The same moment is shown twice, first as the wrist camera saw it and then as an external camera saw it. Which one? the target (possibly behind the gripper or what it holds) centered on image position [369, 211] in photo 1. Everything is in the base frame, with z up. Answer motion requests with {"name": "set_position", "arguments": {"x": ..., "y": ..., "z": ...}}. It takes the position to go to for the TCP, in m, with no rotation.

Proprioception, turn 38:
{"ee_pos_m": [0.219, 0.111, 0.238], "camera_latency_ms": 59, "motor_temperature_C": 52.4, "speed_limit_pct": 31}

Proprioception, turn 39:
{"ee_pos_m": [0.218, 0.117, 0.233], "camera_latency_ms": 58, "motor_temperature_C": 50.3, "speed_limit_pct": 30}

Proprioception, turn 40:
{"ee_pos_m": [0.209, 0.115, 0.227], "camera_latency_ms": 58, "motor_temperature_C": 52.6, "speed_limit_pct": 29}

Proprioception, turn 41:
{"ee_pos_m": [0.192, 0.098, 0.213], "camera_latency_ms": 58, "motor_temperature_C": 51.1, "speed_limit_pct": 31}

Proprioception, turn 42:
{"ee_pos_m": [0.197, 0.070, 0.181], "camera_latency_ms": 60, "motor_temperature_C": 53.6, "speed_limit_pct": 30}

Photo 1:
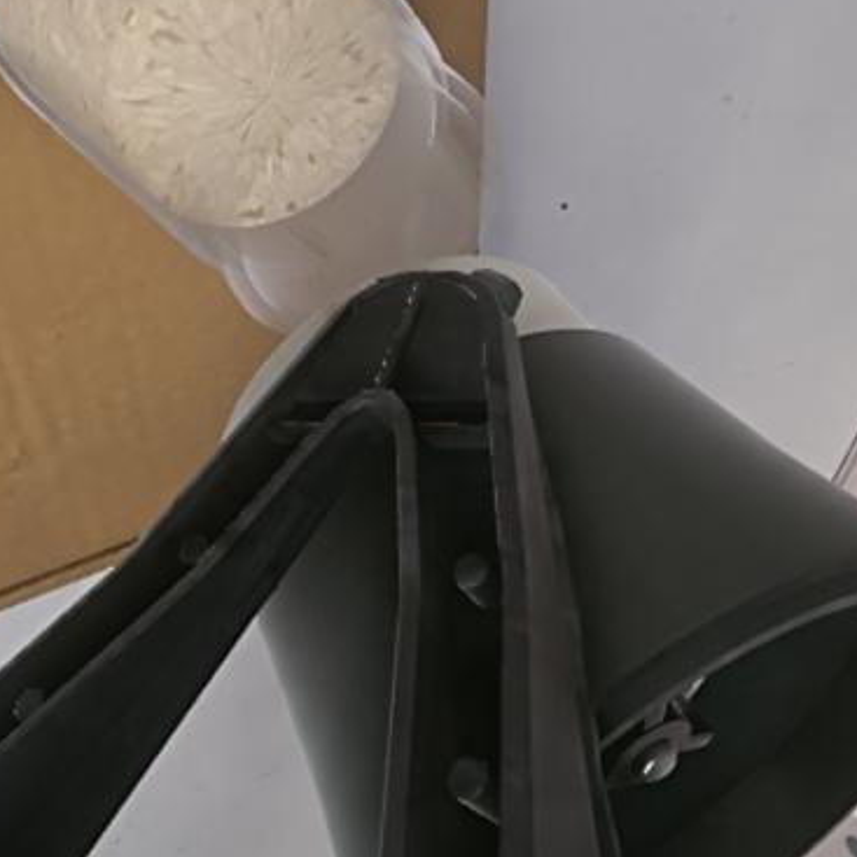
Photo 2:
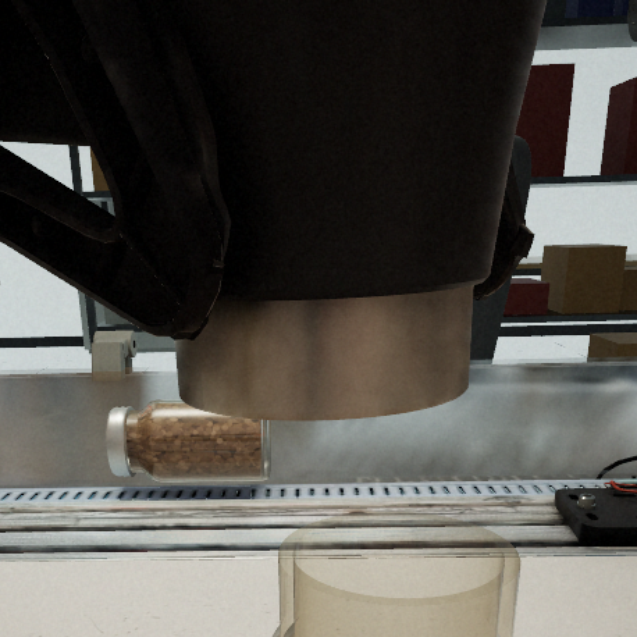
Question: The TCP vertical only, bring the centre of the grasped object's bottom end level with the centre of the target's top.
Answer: {"name": "set_position", "arguments": {"x": 0.197, "y": 0.070, "z": 0.154}}
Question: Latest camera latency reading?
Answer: 60 ms
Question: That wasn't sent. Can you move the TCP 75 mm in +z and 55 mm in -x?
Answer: {"name": "set_position", "arguments": {"x": 0.142, "y": 0.070, "z": 0.256}}
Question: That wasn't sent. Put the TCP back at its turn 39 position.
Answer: {"name": "set_position", "arguments": {"x": 0.218, "y": 0.117, "z": 0.233}}
